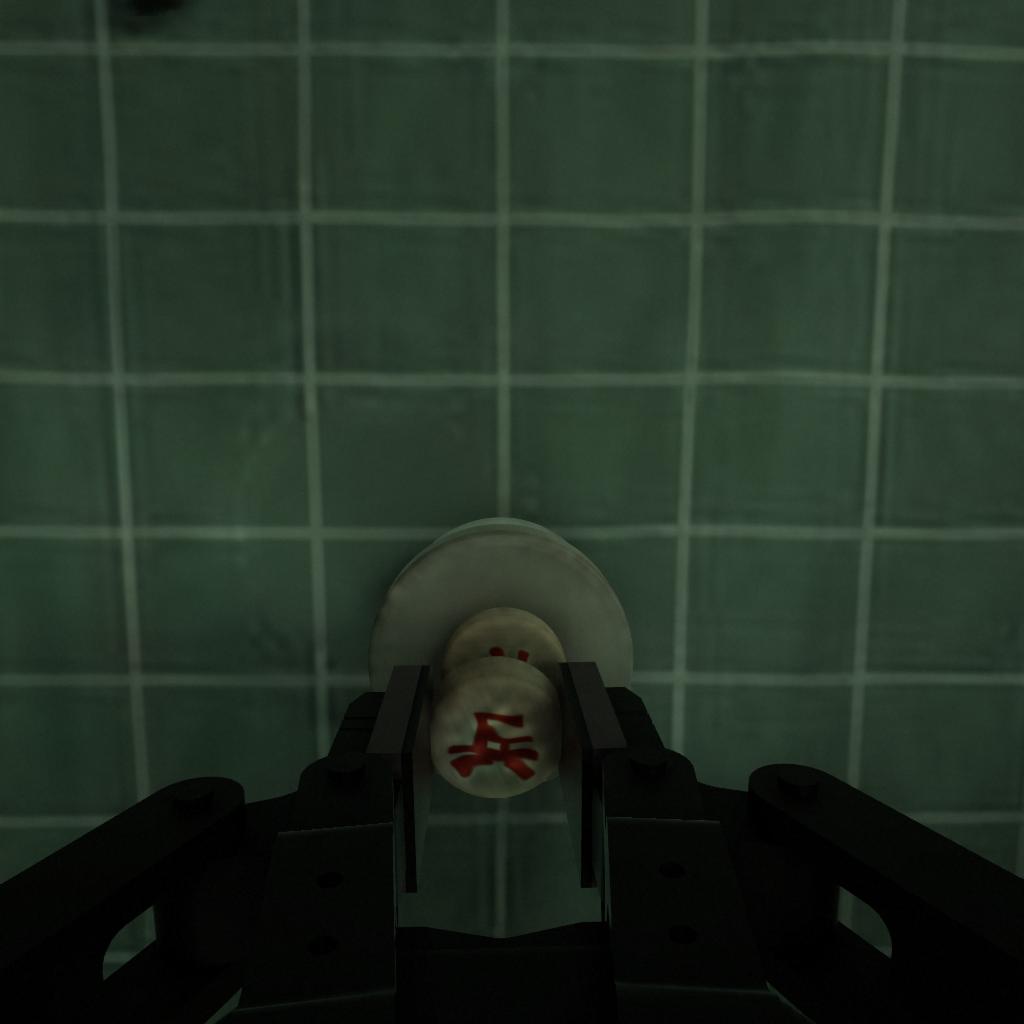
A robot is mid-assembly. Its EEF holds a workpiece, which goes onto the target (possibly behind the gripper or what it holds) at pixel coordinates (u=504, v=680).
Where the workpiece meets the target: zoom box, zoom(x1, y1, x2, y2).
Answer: zoom(300, 550, 640, 890)
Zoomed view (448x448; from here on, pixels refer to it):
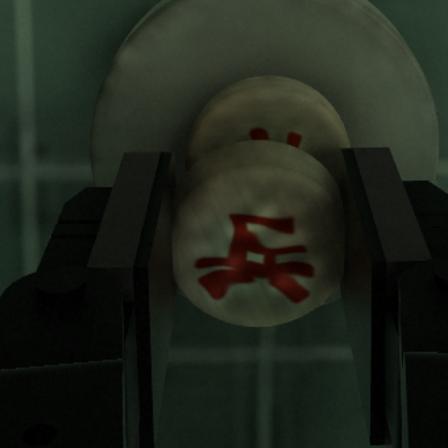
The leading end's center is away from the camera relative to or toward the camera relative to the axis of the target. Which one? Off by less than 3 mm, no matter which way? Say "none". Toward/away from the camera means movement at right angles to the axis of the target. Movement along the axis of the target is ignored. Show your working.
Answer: Leading end at (257, 213), target at (269, 171)
Gap along the axis ≈ 5.2 mm
Pushed straight on, it lands at (257, 201)
Its miss has a component of 29.3 px away from the camera
Scale that way ≈ 6.53 px/mm
Offset = 29.3 / 6.53 = 4.5 mm
=> Away
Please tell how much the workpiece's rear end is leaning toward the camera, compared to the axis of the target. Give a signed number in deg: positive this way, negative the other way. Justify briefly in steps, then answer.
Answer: If it were straight, the workpiece would be seen about 21° from end-on
It's seen about 32° from end-on
Its rear end leans 32 - 21 = 11° away from the camera, so its leading end points toward the camera
=> -11
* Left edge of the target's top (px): (184, 172)
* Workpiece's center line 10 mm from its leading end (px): (258, 253)
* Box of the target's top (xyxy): [184, 90, 351, 251]
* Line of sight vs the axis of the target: 19°
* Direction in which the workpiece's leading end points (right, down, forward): [-0.03, -0.31, 0.95]
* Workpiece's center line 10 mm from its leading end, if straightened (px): (257, 240)
